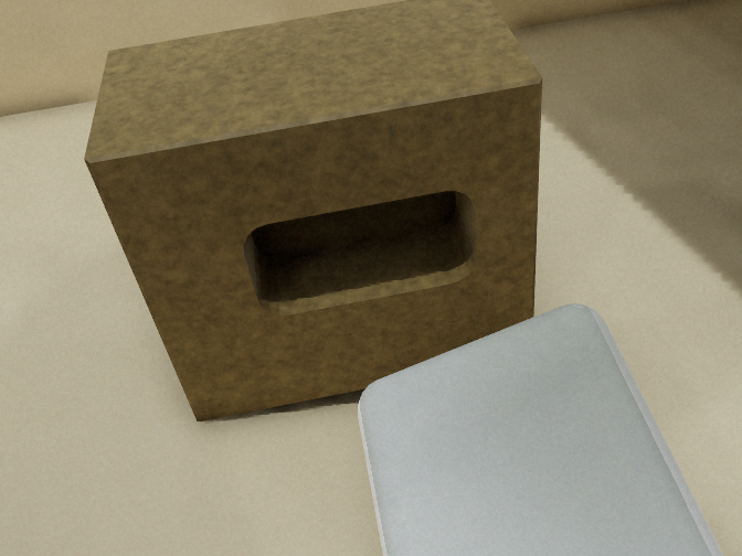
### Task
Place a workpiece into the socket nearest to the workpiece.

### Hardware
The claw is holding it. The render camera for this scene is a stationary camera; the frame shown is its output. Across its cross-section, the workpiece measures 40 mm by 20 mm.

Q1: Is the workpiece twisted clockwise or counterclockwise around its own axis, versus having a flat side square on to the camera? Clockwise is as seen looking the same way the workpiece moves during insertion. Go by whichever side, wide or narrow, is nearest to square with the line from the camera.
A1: counterclockwise
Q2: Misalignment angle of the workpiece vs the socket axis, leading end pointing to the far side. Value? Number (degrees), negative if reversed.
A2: -4
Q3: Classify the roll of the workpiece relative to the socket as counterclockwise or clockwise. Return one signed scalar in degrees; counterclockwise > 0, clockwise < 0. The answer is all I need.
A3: 17
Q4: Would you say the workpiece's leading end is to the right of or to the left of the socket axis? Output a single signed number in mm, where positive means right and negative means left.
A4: 14.3
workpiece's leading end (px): [481, 364]
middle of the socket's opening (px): [364, 255]
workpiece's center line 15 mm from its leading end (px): [509, 446]
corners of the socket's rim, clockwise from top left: [236, 229], [474, 185], [477, 278], [263, 320]
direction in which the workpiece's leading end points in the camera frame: [-0.18, -0.68, 0.71]
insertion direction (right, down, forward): [-0.17, -0.63, 0.75]
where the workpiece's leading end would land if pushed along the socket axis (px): [437, 238]
